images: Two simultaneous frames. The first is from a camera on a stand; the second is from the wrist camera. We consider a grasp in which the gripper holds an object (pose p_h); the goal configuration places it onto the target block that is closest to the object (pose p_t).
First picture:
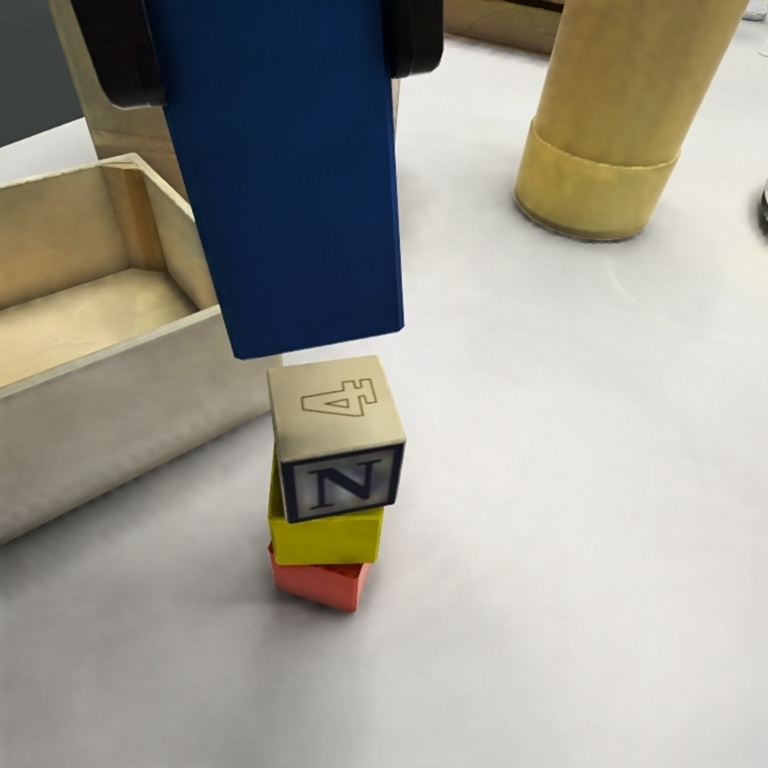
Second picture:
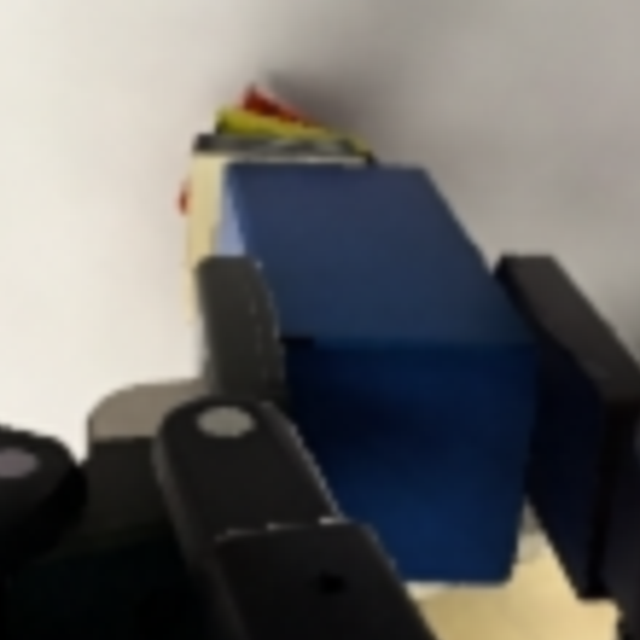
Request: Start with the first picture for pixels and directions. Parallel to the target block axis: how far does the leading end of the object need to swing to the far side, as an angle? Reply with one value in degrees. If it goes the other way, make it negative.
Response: 10

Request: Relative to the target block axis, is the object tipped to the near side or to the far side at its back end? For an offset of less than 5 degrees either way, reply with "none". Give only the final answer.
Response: Far side

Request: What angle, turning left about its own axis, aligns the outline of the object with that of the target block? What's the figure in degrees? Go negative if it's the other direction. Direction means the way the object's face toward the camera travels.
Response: -1

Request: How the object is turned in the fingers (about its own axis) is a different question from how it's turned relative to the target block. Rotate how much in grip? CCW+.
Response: +3°

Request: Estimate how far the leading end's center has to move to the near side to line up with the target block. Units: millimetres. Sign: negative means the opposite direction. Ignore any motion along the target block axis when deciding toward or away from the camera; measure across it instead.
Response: -5

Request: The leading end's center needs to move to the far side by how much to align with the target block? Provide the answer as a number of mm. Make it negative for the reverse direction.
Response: 5

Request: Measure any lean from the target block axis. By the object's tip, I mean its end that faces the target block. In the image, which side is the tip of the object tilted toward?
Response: Right

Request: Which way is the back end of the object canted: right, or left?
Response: It's canted left.

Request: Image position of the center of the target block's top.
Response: [333, 401]

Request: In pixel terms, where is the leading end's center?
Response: [313, 308]

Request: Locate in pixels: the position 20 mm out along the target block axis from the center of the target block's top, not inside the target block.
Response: [333, 340]

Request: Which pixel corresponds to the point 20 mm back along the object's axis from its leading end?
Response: [295, 203]

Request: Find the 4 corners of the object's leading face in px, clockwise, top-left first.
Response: [234, 287], [372, 264], [408, 333], [235, 364]

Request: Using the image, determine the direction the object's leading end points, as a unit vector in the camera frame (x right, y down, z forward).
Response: [0.07, 0.79, 0.61]

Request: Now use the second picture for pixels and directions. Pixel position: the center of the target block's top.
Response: [275, 242]

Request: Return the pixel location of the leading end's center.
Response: [316, 256]

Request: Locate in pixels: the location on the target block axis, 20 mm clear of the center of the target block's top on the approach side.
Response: [279, 265]

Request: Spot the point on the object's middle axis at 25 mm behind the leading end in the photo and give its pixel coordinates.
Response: [344, 332]

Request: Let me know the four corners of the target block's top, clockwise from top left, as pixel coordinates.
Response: [189, 149], [369, 157], [360, 334], [182, 325]

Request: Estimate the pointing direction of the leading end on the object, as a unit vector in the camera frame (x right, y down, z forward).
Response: [-0.01, -0.29, 0.96]

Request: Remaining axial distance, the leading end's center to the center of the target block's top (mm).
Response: 33 mm

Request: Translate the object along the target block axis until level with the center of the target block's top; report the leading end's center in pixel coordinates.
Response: [304, 218]

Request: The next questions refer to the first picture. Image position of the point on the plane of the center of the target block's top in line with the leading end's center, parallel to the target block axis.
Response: [317, 417]

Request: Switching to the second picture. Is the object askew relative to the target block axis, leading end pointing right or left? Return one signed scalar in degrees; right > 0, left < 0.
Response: -5

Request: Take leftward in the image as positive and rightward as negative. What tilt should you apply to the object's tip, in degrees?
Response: -5°

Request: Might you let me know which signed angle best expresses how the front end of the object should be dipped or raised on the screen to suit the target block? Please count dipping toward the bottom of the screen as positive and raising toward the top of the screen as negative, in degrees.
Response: +11°
